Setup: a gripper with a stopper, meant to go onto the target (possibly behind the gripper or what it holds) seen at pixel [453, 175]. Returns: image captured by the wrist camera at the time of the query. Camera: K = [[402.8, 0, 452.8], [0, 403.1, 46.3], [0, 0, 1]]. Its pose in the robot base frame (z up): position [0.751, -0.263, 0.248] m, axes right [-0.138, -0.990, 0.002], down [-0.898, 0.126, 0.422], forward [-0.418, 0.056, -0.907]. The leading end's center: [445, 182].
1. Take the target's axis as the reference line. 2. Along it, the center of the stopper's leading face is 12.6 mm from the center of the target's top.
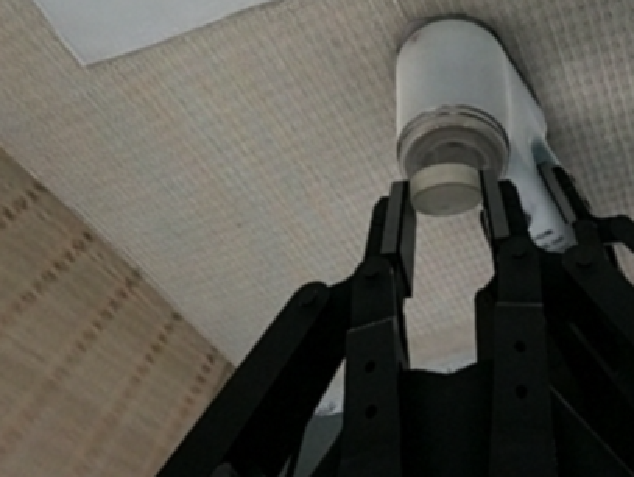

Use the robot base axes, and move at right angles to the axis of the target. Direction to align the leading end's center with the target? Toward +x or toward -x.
-x

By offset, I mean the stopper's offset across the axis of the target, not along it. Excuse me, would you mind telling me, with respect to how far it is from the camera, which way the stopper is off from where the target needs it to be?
Too near the camera

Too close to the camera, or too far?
Too close.

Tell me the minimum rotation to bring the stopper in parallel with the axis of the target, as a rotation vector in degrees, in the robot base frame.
[-3, 20, 0]

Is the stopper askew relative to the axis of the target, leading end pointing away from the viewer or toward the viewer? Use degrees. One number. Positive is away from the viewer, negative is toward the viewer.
-19

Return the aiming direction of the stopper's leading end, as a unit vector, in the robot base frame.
[0.34, 0.05, -0.94]

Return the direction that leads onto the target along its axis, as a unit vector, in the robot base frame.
[0.00, 0.00, -1.00]

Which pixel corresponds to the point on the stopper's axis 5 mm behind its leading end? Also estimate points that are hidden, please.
[446, 193]

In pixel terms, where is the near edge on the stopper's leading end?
[446, 163]

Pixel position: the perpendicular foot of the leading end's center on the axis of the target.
[453, 196]

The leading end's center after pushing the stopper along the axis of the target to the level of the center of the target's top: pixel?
[445, 161]

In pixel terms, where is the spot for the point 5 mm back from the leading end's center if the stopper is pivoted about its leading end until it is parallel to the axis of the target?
[445, 190]
